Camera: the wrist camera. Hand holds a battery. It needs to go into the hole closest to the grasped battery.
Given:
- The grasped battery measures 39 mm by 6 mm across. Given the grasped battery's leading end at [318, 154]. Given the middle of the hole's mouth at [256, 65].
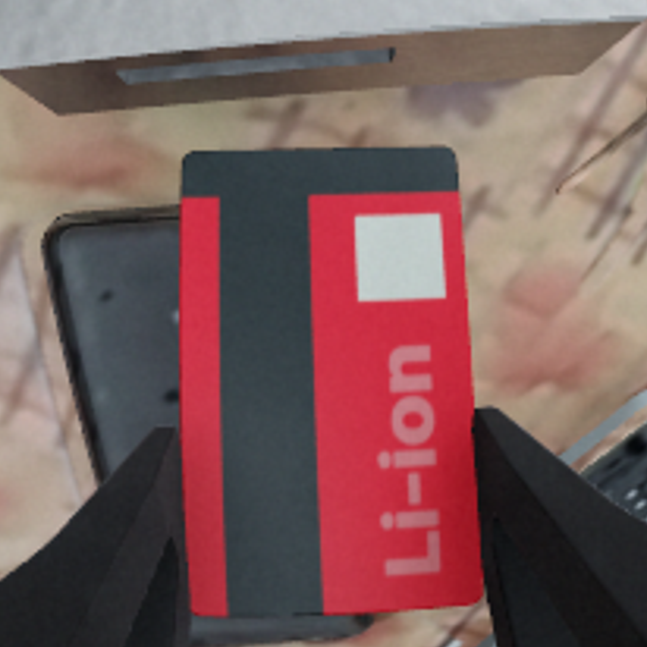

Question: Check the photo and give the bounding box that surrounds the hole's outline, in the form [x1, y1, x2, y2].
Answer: [114, 47, 397, 84]
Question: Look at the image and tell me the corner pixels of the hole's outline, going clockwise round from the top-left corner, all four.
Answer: [114, 71], [397, 47], [392, 62], [126, 84]
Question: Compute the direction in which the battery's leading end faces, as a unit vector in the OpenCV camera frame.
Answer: [-0.04, -0.95, 0.32]
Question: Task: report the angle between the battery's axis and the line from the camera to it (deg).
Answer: 71
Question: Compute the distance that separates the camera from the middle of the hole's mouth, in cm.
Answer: 12.1 cm
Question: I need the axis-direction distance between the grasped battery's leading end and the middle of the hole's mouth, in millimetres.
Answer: 13.8
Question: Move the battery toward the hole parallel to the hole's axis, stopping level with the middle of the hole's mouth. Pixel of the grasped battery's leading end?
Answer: [311, 61]
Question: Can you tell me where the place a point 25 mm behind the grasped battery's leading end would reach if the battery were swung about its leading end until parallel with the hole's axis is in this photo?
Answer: [334, 328]
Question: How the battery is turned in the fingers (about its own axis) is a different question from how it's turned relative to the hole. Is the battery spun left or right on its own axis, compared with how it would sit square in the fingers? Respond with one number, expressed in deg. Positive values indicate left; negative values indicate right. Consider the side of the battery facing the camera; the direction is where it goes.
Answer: -1
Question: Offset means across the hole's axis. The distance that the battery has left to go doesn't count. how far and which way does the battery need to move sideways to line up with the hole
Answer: 8.1 mm left
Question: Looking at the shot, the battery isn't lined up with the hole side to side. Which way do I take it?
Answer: Left
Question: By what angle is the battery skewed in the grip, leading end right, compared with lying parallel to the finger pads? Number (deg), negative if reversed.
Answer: 2
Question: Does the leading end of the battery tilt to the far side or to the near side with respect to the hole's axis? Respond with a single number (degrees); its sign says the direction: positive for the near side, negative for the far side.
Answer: -10
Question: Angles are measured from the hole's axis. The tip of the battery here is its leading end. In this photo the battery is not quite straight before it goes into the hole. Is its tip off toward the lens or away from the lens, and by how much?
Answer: Away from the lens, 10°
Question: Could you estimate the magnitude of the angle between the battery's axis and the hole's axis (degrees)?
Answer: 10
